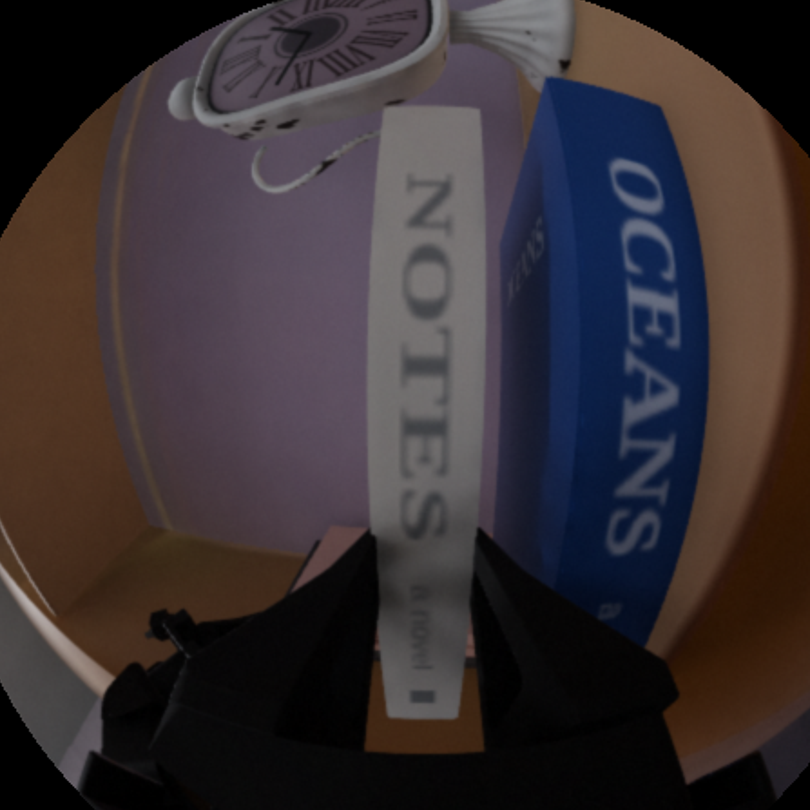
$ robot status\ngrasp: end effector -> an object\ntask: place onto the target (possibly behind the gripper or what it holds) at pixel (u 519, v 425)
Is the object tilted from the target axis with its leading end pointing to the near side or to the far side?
far side
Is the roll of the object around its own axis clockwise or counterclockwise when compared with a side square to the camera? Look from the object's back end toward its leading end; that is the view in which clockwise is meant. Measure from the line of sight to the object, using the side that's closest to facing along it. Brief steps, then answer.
Across its leading end, its midline runs from [448, 610] to [459, 213]
Square to the camera, that would run from [449, 623] to [457, 225]
So it's rolled about 7° clockwise
Answer: clockwise
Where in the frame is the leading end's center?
[456, 424]
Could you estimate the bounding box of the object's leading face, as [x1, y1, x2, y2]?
[443, 108, 480, 718]
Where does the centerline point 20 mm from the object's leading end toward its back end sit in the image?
[417, 423]
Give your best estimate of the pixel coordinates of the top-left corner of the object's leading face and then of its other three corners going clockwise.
[480, 108], [457, 718], [443, 549], [450, 263]
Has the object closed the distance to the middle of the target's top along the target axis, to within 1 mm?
no
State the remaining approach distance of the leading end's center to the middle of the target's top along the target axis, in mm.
29.8 mm
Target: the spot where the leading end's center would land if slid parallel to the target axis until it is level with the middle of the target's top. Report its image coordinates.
[514, 426]
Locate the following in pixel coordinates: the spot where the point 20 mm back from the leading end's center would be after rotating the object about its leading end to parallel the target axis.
[418, 423]
